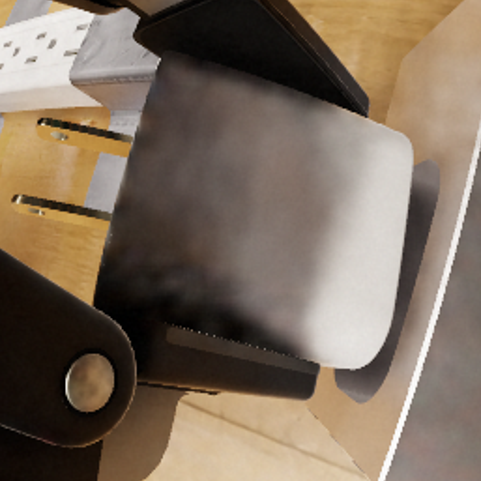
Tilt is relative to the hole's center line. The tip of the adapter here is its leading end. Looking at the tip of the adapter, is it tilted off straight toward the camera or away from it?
Away
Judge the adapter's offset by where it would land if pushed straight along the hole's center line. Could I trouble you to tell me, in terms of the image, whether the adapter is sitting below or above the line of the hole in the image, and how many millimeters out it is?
Above, 3 mm
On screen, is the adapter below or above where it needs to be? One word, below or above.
above
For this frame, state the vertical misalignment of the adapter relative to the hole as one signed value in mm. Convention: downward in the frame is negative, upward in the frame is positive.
+3 mm
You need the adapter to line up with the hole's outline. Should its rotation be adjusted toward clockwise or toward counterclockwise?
It should be adjusted toward clockwise.
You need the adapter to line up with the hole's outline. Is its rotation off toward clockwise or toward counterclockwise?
It's off toward counterclockwise.
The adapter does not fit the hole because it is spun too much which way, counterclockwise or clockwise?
counterclockwise
